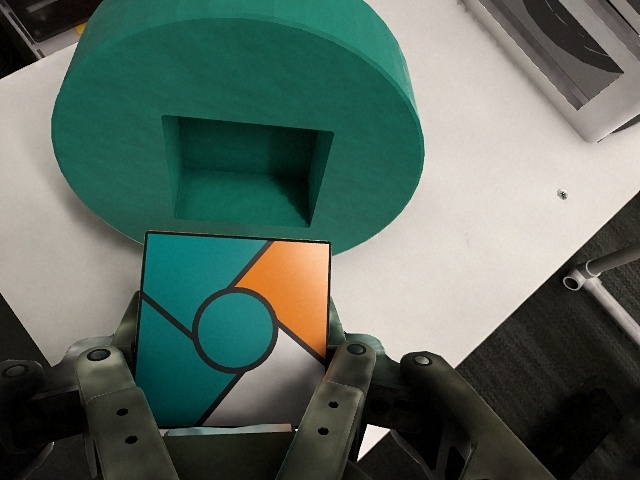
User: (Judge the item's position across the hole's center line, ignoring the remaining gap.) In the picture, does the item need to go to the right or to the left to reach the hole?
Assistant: It needs to go to the right.
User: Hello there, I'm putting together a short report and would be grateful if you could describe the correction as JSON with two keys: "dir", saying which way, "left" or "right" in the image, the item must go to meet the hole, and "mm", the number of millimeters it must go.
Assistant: {"dir": "right", "mm": 0.8}
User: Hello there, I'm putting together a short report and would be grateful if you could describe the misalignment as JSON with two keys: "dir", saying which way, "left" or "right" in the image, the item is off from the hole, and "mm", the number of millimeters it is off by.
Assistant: {"dir": "left", "mm": 0.8}
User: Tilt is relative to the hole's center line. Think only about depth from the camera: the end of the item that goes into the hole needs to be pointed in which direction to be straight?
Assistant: Away from the camera
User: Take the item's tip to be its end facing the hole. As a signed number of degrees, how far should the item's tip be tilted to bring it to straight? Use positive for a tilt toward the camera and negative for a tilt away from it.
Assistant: -26°
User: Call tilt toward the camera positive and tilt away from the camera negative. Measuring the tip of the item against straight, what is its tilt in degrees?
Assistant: +26°
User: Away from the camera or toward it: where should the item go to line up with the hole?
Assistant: Away from it
